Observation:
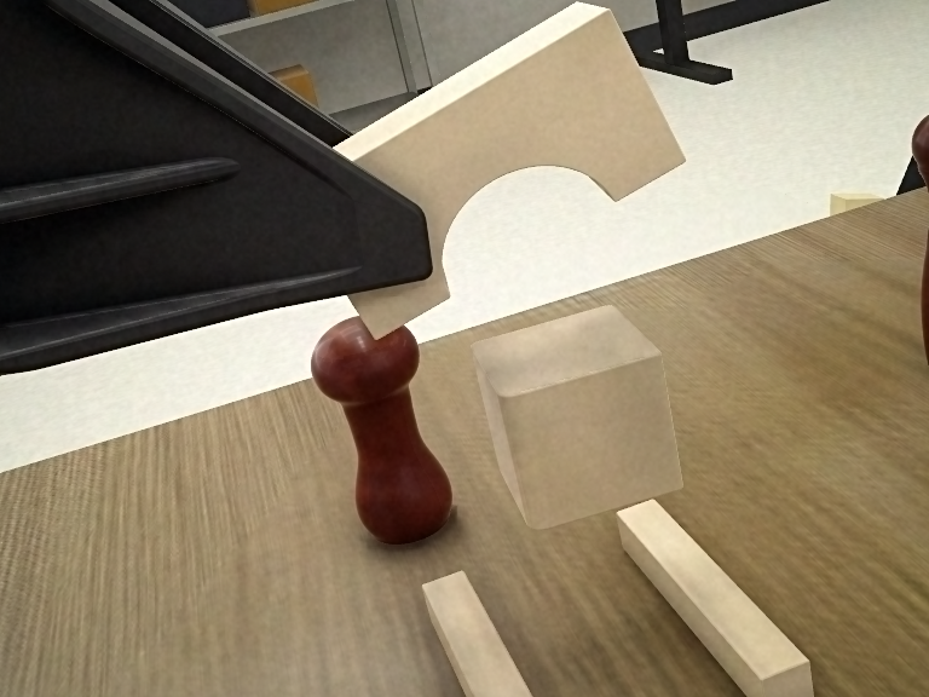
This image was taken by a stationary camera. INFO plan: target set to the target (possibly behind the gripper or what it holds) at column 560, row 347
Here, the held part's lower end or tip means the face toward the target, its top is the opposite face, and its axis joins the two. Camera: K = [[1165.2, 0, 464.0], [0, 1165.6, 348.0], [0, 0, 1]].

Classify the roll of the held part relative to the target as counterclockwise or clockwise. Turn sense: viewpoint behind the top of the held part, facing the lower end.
Clockwise
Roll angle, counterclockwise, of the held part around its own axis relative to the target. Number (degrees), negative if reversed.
-5
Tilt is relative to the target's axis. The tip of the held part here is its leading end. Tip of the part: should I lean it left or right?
Left.
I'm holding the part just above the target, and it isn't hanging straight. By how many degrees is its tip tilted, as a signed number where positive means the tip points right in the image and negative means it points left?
17°
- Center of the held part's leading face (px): (518, 233)
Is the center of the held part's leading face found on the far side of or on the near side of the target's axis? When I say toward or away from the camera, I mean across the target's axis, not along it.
Far side
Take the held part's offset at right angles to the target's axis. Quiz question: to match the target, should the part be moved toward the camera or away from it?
Toward it
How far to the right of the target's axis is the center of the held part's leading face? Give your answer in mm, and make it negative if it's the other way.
-3.2
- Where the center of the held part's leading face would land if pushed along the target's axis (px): (542, 344)
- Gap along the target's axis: 22.8 mm
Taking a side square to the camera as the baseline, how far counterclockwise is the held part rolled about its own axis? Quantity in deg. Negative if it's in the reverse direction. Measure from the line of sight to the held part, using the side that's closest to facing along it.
0
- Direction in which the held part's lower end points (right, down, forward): [0.50, 0.81, 0.32]
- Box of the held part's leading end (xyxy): [373, 136, 687, 341]
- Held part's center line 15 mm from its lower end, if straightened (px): (501, 155)
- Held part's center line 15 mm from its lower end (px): (478, 163)
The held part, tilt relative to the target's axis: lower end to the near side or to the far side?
Near side
